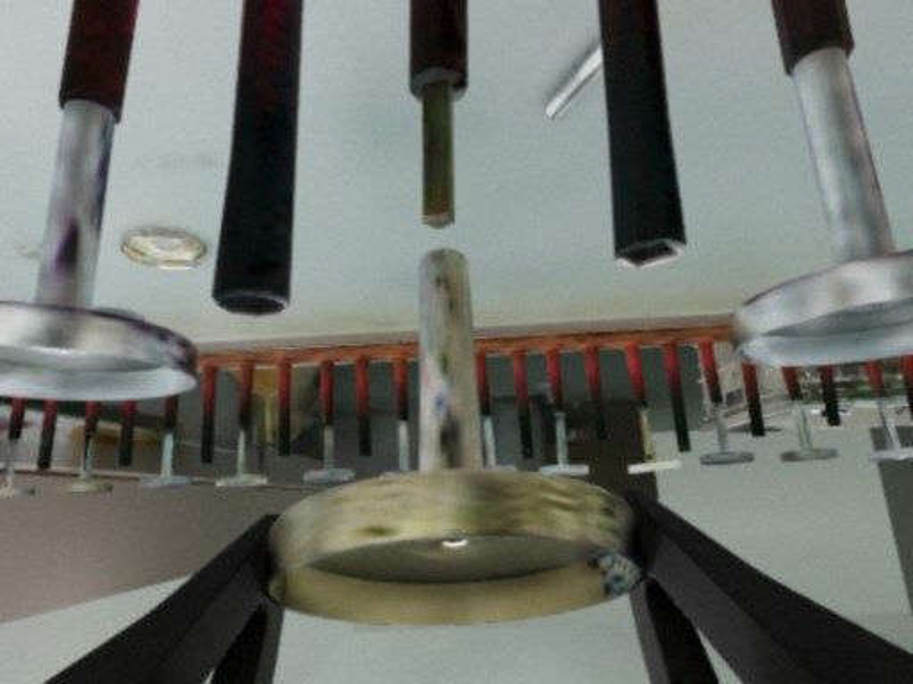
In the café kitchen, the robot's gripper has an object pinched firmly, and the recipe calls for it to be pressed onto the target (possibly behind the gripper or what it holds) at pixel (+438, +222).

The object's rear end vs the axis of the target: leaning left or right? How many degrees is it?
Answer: 0°
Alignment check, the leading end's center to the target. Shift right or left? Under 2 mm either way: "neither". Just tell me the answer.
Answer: neither
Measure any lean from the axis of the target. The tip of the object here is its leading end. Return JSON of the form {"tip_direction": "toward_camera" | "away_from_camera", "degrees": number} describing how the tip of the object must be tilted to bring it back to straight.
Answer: {"tip_direction": "toward_camera", "degrees": 20}
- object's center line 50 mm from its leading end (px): (450, 452)
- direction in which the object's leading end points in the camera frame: [-0.04, -0.82, 0.57]
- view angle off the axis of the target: 63°
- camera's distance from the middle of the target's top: 15.2 cm
